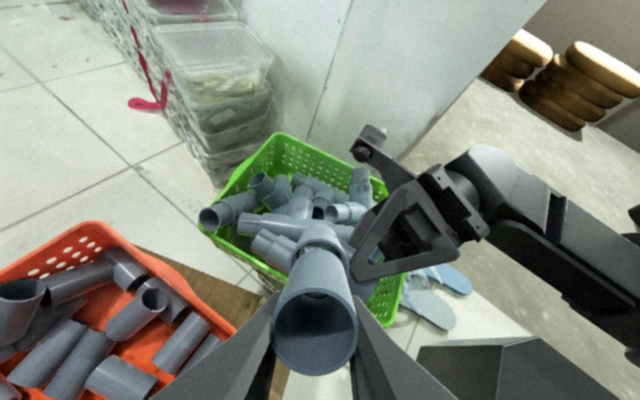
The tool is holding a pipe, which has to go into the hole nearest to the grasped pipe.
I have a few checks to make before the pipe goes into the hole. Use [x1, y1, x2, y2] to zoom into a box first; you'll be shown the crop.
[250, 220, 380, 350]
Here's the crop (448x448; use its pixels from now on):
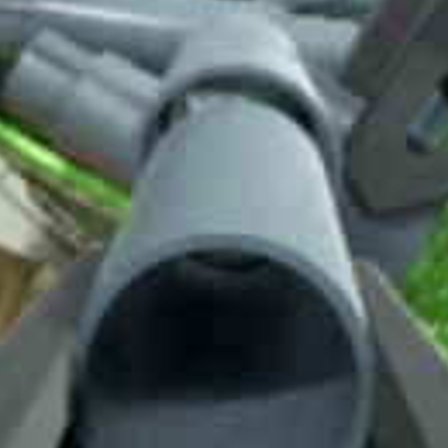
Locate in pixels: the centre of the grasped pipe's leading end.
(235, 191)
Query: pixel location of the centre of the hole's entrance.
(235, 170)
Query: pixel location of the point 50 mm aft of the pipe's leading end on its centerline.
(223, 350)
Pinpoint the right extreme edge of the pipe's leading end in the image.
(326, 194)
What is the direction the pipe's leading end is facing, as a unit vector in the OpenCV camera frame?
[0.02, -0.01, 1.00]
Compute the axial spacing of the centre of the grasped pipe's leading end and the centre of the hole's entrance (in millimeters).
7 mm
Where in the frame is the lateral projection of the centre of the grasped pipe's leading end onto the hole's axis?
(234, 182)
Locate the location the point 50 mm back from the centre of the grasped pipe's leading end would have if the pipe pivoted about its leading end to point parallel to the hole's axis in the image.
(230, 340)
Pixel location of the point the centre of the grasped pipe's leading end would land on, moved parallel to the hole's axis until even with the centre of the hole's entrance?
(235, 179)
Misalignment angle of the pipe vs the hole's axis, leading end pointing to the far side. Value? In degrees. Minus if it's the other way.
-1
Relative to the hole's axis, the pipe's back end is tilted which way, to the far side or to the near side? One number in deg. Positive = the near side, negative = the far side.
-1
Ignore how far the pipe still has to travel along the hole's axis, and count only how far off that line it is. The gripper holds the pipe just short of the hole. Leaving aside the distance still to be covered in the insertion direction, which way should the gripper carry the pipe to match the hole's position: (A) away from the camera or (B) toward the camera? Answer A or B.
B
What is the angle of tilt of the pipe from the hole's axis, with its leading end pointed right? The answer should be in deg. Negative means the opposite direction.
1
